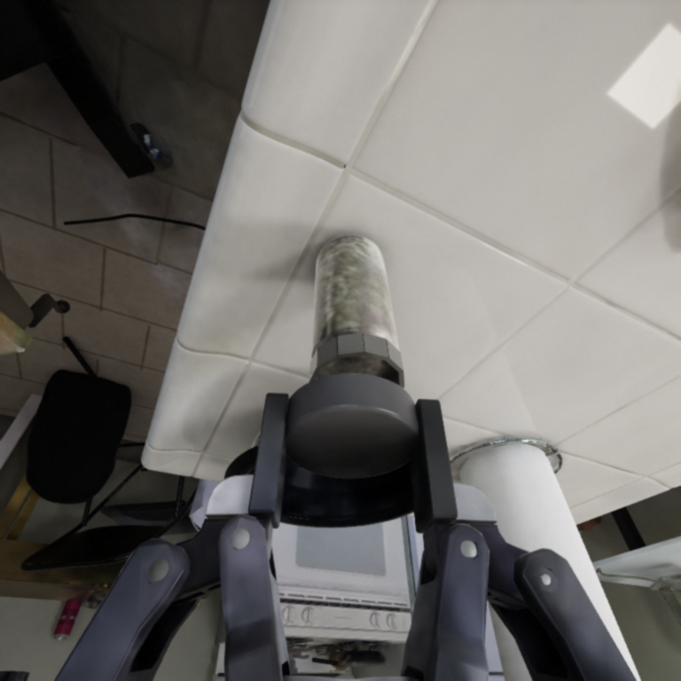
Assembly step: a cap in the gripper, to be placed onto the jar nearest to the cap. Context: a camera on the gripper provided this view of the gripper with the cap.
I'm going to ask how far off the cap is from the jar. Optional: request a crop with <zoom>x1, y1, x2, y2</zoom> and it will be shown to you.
<zoom>210, 240, 480, 510</zoom>
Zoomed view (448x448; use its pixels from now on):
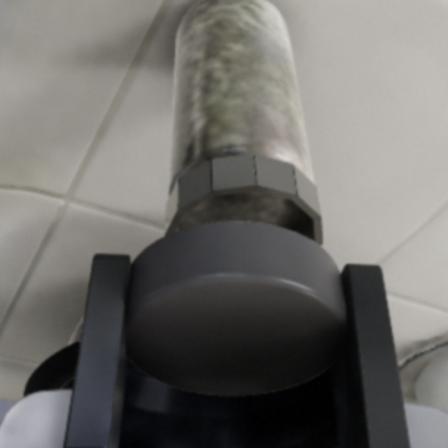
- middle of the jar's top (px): (244, 240)
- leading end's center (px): (232, 289)
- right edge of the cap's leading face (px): (341, 286)
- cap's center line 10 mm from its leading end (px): (233, 331)
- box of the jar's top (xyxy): [165, 186, 323, 284]
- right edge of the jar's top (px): (325, 236)
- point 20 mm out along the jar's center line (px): (248, 310)
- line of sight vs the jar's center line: 53 degrees
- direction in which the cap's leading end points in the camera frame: [0.00, -0.71, 0.71]
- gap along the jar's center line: 22.2 mm
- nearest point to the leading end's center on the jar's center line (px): (249, 319)
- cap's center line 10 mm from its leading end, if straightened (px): (234, 332)
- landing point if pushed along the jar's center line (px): (229, 208)

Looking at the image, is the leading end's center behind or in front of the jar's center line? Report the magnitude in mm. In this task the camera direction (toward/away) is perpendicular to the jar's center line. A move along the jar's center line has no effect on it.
in front, 12.3 mm

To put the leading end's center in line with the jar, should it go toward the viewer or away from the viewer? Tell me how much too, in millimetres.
away, 12.3 mm
